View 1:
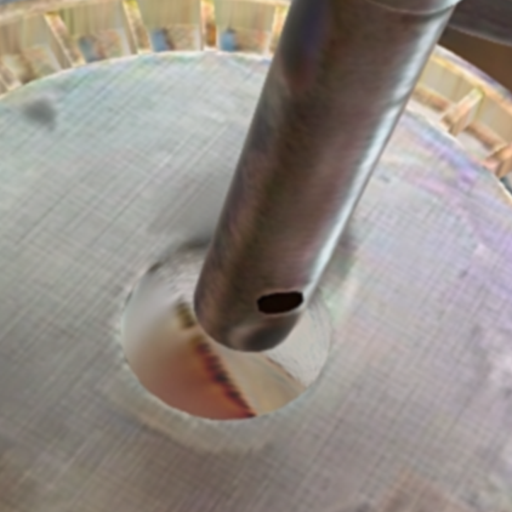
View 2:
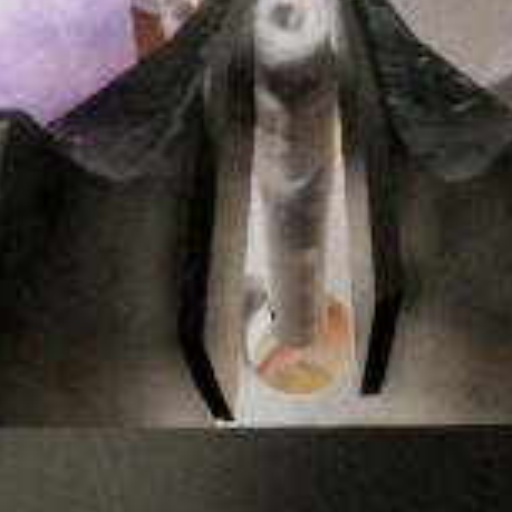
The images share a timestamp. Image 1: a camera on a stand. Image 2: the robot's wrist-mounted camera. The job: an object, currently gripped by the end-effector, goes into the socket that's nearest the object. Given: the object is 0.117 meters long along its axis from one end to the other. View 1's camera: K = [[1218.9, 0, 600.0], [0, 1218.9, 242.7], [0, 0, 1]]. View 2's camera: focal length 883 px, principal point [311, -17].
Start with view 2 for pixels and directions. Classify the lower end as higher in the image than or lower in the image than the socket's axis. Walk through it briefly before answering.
Lower end at [298, 322], socket at [299, 336]
Gap along the axis ≈ 5.6 mm
Pushed straight in, it lands at [298, 328]
Its miss has a component of 8.3 px up in the image
Scale that way ≈ 4.13 px/mm
Offset = 8.3 / 4.13 = 2.0 mm
Answer: Higher
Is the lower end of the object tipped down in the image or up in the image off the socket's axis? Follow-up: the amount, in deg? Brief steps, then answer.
Lower end at [298, 322]
50 mm back along its center line: [296, 226]
If it were straight, that would be at [294, 255]
The difference has a component of 29.7 px up in the image
At about 4.8 px/mm, that's 29.7 / 4.8 = 6.2 mm
Its tail end leans asin(6.2 / 50) = 7° that way, so its lower end points down in the image
Answer: Down, 7°
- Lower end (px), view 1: [247, 306]
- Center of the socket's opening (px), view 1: [229, 327]
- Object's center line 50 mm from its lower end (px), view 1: [343, 74]
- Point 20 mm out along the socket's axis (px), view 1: [237, 248]
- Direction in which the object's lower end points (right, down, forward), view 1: [-0.41, 0.51, 0.76]
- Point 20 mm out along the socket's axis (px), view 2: [298, 314]
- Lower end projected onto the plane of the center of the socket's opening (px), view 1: [244, 326]
